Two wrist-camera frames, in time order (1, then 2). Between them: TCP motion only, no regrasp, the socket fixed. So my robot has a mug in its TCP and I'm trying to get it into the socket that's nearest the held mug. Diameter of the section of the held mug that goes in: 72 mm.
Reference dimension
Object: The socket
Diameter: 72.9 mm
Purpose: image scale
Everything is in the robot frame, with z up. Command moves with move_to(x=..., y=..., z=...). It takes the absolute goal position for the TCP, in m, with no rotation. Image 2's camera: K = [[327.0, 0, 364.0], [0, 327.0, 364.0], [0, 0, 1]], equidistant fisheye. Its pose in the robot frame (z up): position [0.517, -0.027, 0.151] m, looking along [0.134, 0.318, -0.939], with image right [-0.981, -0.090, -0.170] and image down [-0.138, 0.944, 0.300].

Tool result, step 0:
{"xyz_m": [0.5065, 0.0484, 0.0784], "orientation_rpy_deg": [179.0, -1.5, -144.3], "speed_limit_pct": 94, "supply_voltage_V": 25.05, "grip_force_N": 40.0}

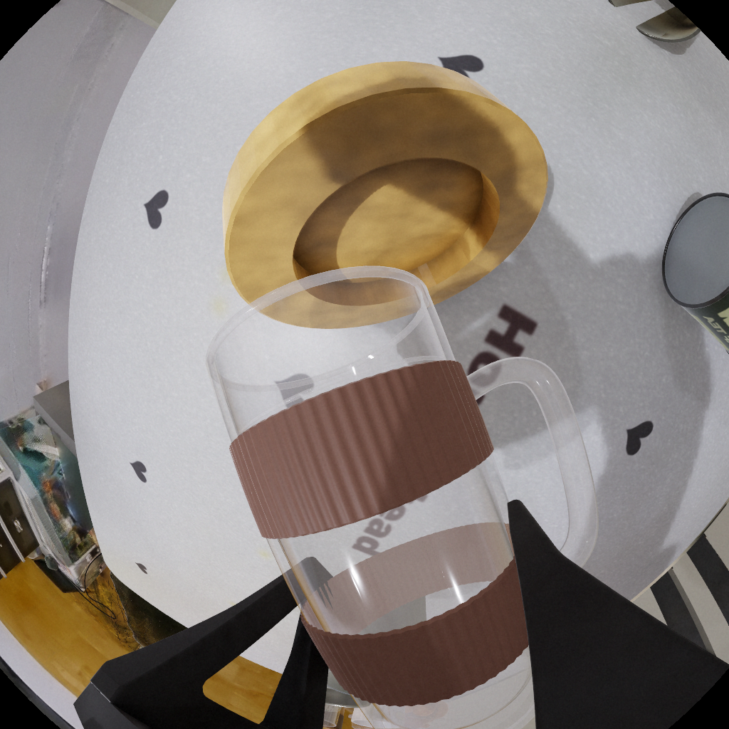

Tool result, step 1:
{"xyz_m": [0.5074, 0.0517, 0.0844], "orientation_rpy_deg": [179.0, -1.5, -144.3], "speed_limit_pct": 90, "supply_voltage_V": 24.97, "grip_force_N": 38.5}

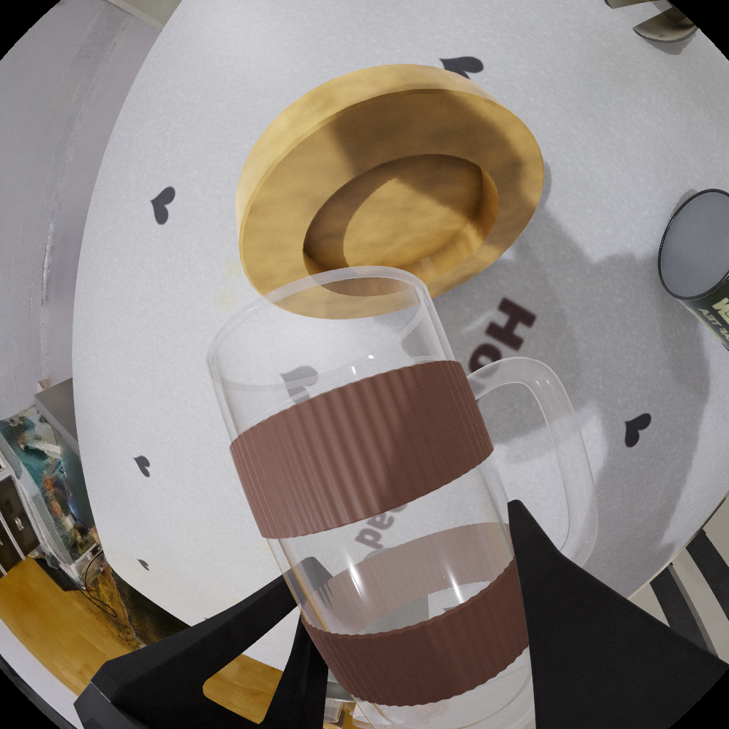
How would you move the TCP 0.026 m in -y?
move_to(x=0.5074, y=0.0257, z=0.0844)
